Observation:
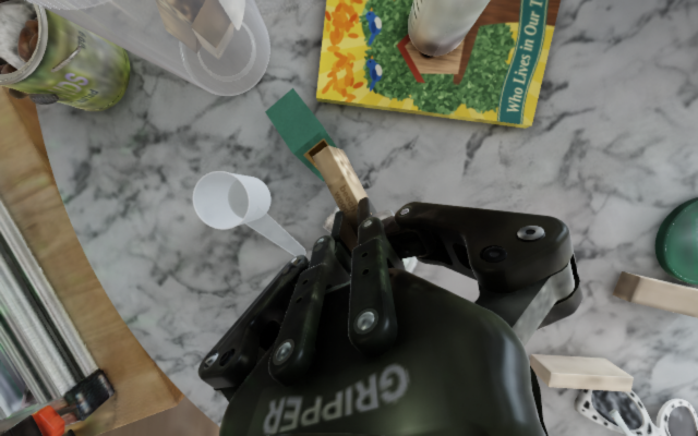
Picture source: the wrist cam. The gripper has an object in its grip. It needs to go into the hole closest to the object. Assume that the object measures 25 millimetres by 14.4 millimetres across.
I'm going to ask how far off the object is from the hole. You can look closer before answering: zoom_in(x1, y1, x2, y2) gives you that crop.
zoom_in(270, 90, 420, 240)
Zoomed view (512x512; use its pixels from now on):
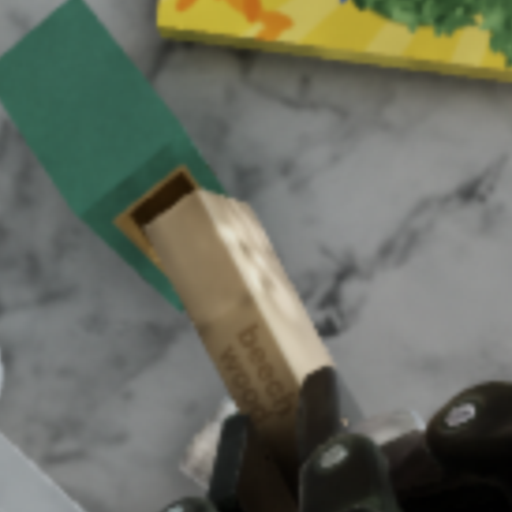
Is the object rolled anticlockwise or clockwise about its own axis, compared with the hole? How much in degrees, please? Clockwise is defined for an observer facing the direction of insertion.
Anticlockwise, 16°
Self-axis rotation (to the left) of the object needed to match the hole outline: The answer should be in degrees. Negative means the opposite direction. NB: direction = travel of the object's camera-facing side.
-16
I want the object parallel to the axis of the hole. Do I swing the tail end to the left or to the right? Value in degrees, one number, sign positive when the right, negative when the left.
9
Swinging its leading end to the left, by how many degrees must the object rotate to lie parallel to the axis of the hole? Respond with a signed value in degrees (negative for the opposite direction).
9
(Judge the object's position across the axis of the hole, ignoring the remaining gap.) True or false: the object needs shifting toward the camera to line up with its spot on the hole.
False
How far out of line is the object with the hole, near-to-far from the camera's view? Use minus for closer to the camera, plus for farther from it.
-9.5 mm
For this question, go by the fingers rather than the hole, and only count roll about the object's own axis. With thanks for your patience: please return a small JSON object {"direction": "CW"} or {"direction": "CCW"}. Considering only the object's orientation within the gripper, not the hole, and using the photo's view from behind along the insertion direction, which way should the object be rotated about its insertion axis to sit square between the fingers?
{"direction": "CW"}
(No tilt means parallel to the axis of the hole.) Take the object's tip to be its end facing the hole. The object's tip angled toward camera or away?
toward
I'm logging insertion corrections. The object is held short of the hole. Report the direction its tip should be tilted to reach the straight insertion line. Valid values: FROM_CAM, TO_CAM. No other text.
FROM_CAM
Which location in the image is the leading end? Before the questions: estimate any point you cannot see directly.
(198, 214)
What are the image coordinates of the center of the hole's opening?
(177, 227)
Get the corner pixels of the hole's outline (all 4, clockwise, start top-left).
(118, 221), (182, 169), (228, 233), (173, 277)
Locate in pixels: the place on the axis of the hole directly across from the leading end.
(194, 251)
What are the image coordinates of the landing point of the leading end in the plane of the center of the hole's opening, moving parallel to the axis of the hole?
(179, 190)
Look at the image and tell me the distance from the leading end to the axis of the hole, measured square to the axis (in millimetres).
10.9 mm
